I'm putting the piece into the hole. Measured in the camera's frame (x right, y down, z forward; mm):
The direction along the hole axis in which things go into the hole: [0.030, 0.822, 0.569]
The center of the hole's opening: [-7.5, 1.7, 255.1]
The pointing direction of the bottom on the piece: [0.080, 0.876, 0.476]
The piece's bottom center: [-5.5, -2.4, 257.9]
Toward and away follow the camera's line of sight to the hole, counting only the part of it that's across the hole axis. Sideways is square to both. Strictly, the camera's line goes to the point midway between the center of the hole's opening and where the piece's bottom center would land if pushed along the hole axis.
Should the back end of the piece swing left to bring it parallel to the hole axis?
No
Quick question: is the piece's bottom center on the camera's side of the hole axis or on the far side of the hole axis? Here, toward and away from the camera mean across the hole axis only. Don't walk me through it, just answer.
Far side
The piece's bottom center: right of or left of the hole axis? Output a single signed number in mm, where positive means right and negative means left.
2.3
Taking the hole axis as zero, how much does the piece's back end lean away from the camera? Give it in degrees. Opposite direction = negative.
6
